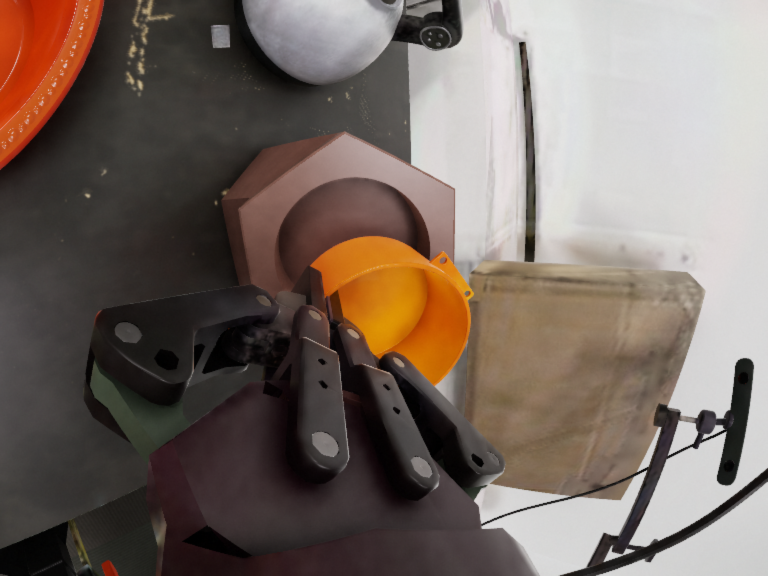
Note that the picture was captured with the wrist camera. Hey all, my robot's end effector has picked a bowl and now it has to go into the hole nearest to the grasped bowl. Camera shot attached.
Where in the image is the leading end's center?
(363, 302)
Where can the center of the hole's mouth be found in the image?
(353, 257)
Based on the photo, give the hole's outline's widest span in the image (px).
157
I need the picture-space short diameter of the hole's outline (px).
147
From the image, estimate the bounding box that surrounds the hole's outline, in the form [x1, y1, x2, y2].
[274, 177, 430, 326]
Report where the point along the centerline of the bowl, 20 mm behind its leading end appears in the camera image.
(374, 321)
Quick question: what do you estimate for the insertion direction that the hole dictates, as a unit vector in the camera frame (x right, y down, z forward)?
[-0.19, -0.39, 0.90]
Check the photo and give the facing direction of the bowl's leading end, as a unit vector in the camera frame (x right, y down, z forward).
[-0.31, -0.46, 0.83]
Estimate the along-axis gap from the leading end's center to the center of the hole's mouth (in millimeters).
8
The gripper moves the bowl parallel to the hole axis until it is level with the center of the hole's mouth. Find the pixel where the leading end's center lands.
(362, 296)
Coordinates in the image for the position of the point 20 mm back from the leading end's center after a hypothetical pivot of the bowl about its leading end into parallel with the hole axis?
(369, 319)
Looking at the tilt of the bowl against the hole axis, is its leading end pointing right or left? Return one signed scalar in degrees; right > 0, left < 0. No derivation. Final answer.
-6
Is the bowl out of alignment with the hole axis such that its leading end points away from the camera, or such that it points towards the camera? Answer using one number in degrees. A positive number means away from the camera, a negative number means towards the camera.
-7
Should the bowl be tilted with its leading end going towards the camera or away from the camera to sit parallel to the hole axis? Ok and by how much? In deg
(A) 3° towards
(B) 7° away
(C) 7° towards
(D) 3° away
B
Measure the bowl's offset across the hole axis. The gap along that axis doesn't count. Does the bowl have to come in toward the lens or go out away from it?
in
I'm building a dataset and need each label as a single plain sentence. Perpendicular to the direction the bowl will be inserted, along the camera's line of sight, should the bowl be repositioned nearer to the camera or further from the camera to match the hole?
It should be repositioned nearer to the camera.
